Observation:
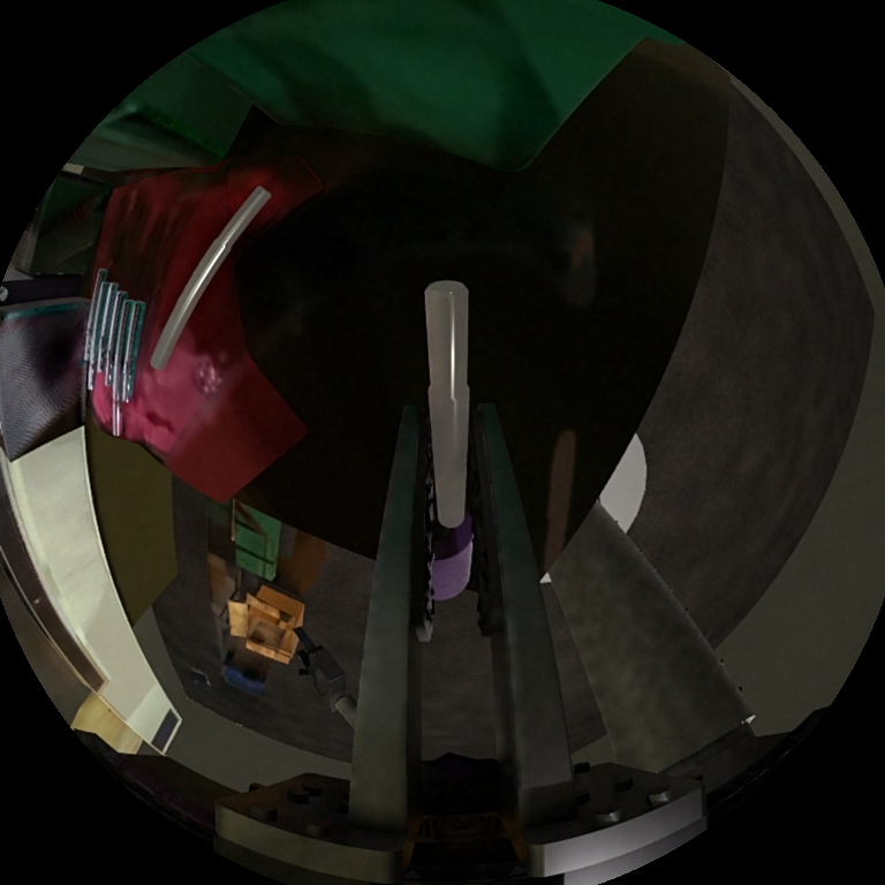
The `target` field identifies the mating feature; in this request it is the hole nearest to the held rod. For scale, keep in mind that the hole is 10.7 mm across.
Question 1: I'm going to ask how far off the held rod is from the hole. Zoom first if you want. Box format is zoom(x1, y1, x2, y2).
zoom(390, 440, 520, 570)
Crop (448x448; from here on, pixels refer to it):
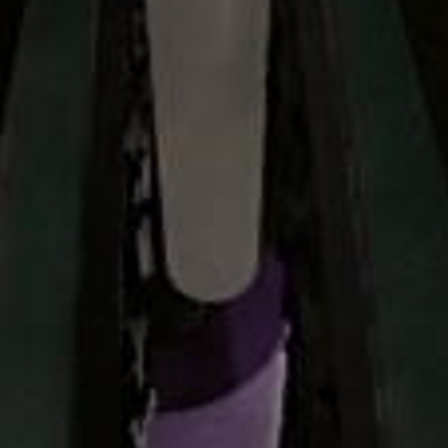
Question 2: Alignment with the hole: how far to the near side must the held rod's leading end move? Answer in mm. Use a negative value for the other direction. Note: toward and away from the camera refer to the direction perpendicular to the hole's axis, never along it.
2.5
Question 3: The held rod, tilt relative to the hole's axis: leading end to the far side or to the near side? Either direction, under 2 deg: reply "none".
Far side
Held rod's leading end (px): (212, 267)
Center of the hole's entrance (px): (158, 300)
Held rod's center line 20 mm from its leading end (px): (210, 161)
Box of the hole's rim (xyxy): [108, 261, 208, 341]
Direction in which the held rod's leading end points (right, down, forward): [0.03, 0.68, 0.73]
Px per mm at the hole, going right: 9.3
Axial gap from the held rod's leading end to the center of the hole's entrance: 2.1 mm
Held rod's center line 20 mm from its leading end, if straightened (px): (210, 145)
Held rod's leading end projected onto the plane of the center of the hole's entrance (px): (212, 278)
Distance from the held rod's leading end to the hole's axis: 6.5 mm
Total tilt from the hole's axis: 6 deg
